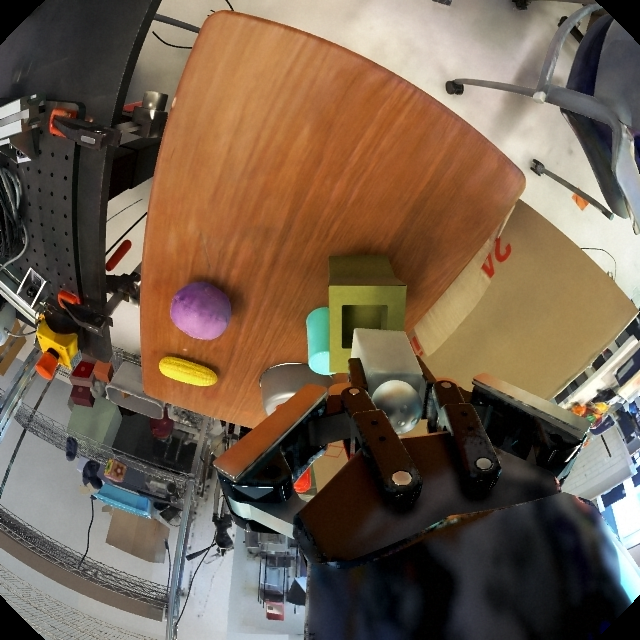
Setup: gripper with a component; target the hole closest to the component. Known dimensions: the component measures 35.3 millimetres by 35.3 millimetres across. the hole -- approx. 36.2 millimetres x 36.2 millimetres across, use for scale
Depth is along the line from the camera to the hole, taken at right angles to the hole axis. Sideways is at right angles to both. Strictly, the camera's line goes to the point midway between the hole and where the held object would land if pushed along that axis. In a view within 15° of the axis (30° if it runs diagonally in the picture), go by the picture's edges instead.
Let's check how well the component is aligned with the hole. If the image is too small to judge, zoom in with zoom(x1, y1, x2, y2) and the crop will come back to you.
zoom(270, 280, 460, 470)
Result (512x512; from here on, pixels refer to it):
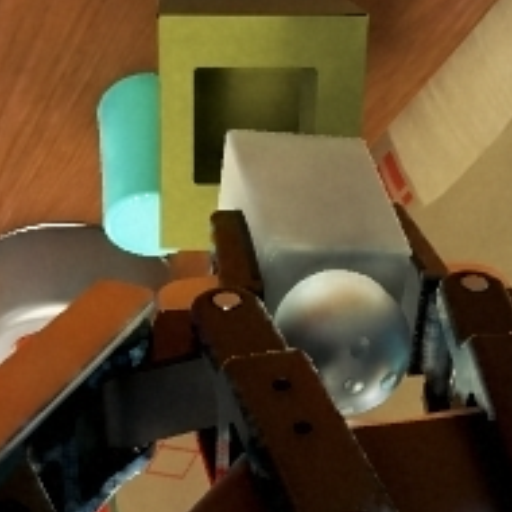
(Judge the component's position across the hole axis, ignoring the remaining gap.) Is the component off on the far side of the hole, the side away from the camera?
Yes
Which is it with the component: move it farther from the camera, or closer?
Move it closer to the camera, 8.9 mm.
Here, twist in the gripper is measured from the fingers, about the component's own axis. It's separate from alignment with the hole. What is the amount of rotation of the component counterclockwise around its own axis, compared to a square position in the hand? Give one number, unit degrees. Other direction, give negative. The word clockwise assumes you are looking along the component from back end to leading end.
-6
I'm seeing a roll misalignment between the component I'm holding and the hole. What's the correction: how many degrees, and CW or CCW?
5° CCW
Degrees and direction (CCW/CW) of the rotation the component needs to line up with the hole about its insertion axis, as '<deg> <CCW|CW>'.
5 CCW
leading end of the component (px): (287, 198)
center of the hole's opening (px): (254, 127)
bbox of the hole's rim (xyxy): [192, 67, 317, 184]
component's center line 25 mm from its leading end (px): (303, 241)
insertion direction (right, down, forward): [0.05, -0.28, 0.96]
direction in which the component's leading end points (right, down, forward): [0.03, -0.29, 0.96]
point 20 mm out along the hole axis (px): (261, 149)
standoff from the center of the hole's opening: 0.0357 m
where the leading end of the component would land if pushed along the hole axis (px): (271, 151)
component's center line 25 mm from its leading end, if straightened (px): (301, 241)
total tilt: 1°
